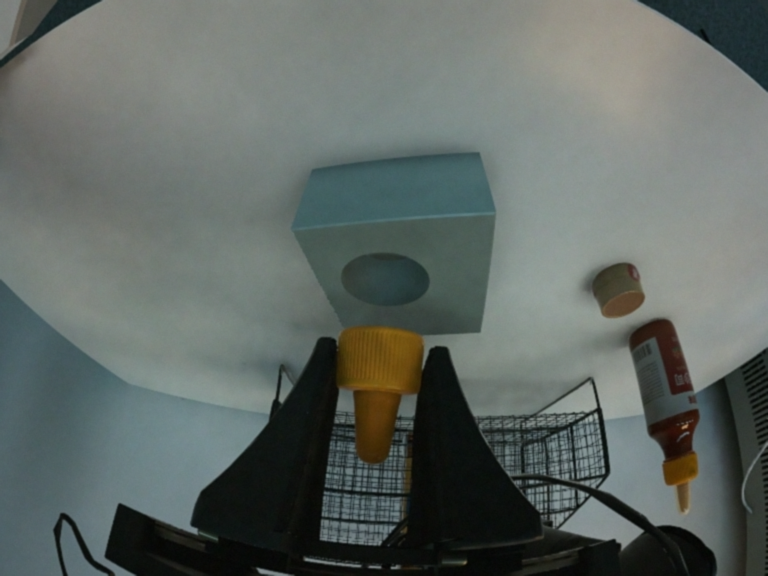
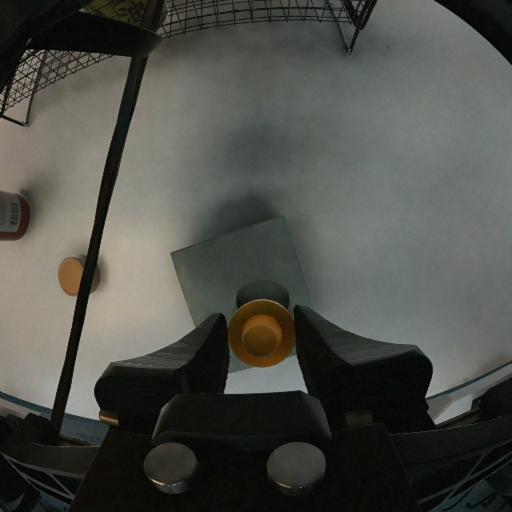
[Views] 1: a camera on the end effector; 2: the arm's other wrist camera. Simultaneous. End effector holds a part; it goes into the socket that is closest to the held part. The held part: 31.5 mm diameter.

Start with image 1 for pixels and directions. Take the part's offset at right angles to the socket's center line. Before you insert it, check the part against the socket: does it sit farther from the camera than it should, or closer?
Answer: Closer
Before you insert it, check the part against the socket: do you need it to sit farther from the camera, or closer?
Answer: Farther
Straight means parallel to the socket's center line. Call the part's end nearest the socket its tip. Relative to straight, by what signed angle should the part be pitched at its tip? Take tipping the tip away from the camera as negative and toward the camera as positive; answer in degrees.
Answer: -13°
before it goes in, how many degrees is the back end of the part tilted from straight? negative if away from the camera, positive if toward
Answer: -13°
